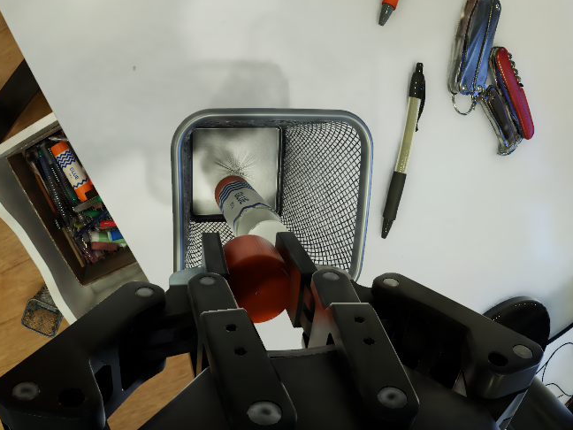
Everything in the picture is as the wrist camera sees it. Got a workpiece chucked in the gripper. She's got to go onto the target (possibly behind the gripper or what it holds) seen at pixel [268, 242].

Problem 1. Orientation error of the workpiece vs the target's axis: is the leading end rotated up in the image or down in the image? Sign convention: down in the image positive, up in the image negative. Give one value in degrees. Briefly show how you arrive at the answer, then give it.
Leading end at (247,266)
20 mm back along its center line: (256,286)
If it were straight, that would be at (258,288)
The difference has a component of 2.0 px up in the image
At about 2.48 px/mm, that's 2.0 / 2.48 = 0.8 mm
Its rear end leans asin(0.8 / 20) = 2° that way, so its leading end points down in the image
=> 2

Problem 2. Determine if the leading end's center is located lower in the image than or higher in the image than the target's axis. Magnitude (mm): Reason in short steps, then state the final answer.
Leading end at (247,266), target at (268,242)
Gap along the axis ≈ 38.0 mm
Pushed straight on, it lands at (231,234)
Its miss has a component of 8.9 px up in the image
Scale that way ≈ 1.91 px/mm
Offset = 8.9 / 1.91 = 4.7 mm
=> 4.7 mm higher

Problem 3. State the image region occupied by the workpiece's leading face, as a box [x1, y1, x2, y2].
[214, 234, 279, 296]

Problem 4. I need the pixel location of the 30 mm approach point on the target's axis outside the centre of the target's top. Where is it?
(285,267)

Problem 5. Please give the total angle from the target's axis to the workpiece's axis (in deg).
4
